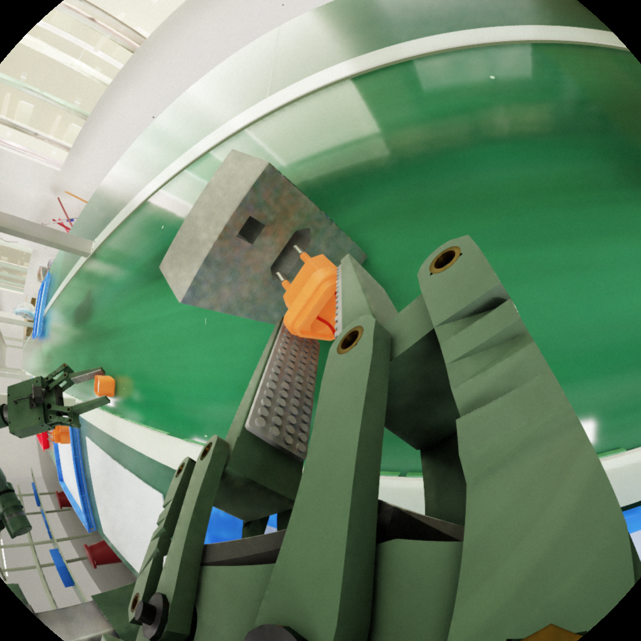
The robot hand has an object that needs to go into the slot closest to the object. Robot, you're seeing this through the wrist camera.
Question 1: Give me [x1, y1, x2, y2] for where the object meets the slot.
[210, 200, 370, 360]
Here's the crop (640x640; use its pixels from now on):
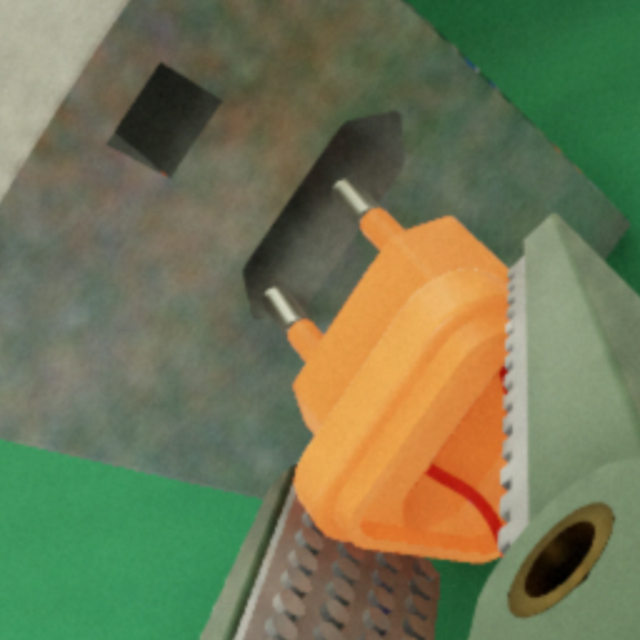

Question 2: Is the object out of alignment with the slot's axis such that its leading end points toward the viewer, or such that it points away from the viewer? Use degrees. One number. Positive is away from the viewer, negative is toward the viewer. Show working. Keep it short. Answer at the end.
If it were straight, the object would be seen about 49° from end-on
It's seen about 42° from end-on
Its rear end leans 49 - 42 = 7° toward the viewer, so its leading end points away from the viewer
Final answer: 7

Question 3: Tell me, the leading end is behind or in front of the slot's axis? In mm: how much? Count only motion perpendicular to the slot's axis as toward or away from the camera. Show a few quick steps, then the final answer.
Leading end at [305, 242], slot at [325, 215]
Gap along the axis ≈ 2.3 mm
Pushed straight in, it lands at [295, 234]
Its miss has a component of 12.1 px toward the viewer
Scale that way ≈ 4.82 px/mm
Offset = 12.1 / 4.82 = 2.5 mm
Final answer: 2.5 mm in front

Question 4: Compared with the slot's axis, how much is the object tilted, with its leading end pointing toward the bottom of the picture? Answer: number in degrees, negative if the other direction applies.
-7

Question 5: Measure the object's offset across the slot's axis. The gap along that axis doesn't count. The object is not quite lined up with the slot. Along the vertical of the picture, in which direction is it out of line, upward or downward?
Downward

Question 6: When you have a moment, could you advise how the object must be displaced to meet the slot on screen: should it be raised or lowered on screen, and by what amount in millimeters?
Raised, 4.5 mm

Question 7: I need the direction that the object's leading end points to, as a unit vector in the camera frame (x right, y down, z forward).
[-0.52, -0.64, 0.56]

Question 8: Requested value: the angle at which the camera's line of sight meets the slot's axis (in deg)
49

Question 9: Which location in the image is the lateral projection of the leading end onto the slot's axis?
[335, 223]
